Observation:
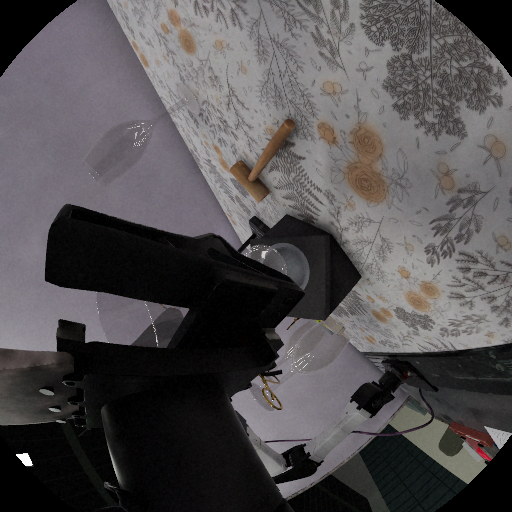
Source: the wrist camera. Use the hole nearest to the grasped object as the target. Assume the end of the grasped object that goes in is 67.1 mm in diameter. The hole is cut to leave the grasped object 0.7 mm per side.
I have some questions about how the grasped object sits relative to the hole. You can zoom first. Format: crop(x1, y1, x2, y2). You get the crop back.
crop(50, 200, 340, 490)
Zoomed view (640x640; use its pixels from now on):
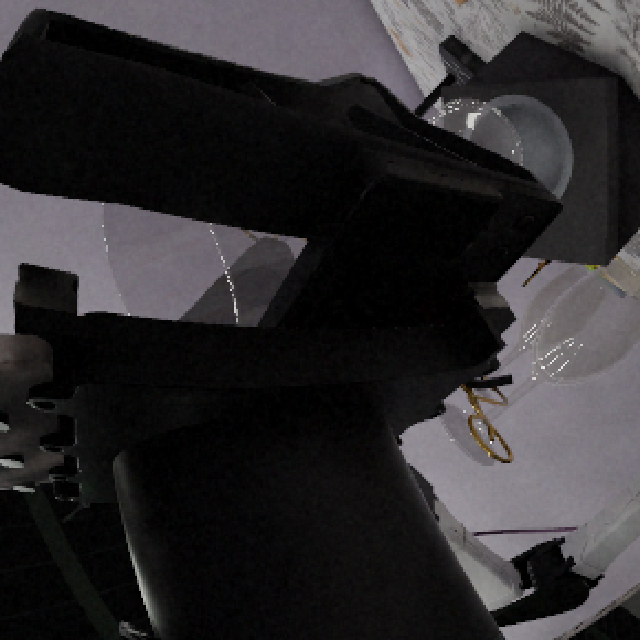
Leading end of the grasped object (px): (467, 156)
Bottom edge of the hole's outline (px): (524, 208)
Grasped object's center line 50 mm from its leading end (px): (428, 172)
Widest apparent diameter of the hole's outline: 106 px
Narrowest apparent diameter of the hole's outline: 94 px
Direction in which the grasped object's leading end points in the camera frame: [0.40, -0.09, 0.91]
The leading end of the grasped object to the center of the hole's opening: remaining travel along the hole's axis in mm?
Unclear from this far: probably 35 to 66 mm. A closer look would help.
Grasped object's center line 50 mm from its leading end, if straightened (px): (414, 167)
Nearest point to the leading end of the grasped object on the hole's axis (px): (481, 165)
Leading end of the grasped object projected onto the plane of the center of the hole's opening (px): (500, 150)
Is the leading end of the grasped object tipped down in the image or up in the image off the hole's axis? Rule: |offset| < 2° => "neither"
Up
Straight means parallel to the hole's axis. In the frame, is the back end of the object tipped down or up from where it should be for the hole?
down
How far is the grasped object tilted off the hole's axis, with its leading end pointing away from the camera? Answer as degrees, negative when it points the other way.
9
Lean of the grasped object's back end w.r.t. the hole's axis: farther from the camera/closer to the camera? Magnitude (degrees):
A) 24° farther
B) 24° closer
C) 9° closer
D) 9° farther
C
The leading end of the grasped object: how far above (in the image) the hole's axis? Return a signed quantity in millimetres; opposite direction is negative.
6
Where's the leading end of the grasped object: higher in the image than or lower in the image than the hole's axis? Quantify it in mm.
Higher, 6 mm
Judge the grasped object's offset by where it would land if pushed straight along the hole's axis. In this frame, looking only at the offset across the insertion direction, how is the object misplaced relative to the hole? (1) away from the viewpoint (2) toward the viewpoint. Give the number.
1
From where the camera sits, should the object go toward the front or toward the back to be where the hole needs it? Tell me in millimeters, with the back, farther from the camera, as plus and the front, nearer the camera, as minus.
-8 mm
